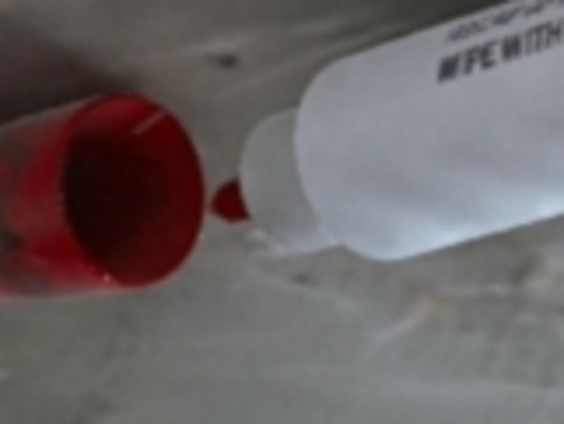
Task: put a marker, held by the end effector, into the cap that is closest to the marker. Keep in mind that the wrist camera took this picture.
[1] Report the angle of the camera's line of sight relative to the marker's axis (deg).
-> 43
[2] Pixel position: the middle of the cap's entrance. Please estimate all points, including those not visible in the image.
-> x=134, y=188
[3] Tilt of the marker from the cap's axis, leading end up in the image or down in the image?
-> down
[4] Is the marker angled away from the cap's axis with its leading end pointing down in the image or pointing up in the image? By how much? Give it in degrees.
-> 4 deg down
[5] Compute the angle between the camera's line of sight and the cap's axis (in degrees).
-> 45
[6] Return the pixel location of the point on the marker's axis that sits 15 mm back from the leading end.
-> x=373, y=158
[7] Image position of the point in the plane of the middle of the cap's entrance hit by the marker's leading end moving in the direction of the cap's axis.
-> x=135, y=224
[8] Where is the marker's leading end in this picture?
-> x=211, y=208
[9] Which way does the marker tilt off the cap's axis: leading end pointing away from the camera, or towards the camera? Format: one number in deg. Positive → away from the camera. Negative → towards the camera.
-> 4
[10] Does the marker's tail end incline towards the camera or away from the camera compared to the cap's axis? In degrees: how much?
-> 4 deg towards
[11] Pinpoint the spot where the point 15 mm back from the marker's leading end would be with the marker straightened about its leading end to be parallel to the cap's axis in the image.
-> x=386, y=172
